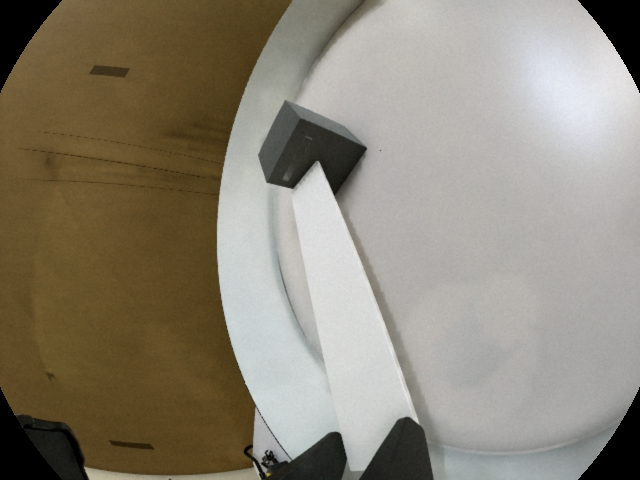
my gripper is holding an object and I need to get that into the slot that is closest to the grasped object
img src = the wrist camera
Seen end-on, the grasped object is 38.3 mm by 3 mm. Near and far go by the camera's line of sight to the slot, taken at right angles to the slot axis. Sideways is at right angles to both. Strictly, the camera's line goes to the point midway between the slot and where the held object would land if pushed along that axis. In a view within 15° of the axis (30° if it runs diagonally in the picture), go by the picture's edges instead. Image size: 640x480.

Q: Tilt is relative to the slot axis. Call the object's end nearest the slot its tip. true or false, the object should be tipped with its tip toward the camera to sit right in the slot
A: true
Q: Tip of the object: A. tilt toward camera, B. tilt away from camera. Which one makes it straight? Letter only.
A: A
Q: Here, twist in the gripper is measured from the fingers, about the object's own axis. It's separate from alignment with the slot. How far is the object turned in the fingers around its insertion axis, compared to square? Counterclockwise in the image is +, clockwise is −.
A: -8°
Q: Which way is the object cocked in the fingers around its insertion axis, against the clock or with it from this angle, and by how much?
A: With the clock, 8°
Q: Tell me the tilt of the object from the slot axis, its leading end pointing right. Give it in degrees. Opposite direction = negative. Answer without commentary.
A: 6
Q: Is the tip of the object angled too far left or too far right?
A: Too far right
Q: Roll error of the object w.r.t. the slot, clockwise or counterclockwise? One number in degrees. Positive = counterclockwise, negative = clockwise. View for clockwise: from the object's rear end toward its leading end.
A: -10
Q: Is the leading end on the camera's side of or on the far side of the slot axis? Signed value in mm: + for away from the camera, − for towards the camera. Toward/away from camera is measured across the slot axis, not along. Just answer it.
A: 19.6
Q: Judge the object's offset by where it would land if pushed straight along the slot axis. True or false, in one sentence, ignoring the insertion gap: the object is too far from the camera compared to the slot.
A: True, it is too far from the camera.
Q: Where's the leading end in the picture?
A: [304, 177]
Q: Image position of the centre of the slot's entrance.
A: [296, 159]
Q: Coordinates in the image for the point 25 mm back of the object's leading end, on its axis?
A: [308, 192]
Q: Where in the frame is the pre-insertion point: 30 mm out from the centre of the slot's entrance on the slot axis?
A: [307, 179]
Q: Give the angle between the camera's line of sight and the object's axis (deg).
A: 31
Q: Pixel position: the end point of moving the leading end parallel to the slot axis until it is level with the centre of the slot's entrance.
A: [304, 176]
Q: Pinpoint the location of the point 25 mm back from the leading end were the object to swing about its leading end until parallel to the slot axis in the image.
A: [313, 194]
